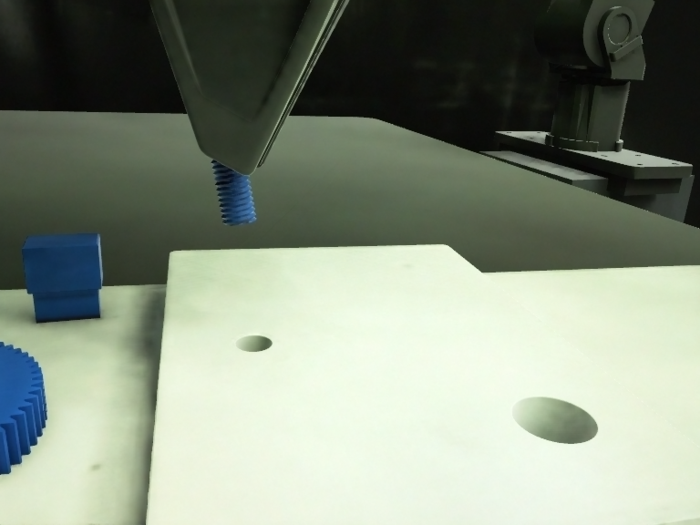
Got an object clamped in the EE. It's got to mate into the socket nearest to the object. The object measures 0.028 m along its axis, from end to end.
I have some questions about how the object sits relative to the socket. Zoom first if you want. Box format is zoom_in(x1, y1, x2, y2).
zoom_in(80, 110, 370, 400)
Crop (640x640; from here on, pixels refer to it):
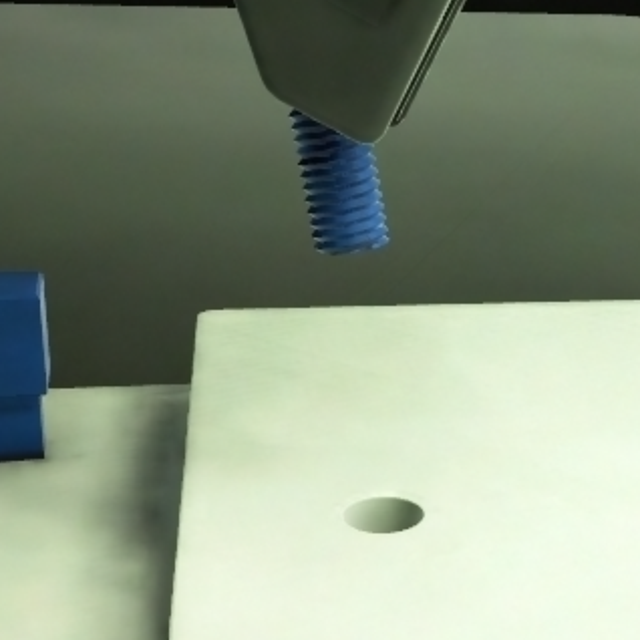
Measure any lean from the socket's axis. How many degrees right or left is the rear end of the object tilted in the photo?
10° left.
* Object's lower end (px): (352, 245)
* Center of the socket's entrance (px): (383, 513)
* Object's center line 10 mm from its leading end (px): (335, 153)
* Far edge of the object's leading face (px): (353, 238)
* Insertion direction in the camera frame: [-0.05, 0.94, 0.33]
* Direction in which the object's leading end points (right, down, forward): [0.13, 0.95, 0.29]
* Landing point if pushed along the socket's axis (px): (353, 508)
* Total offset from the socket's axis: 4 mm
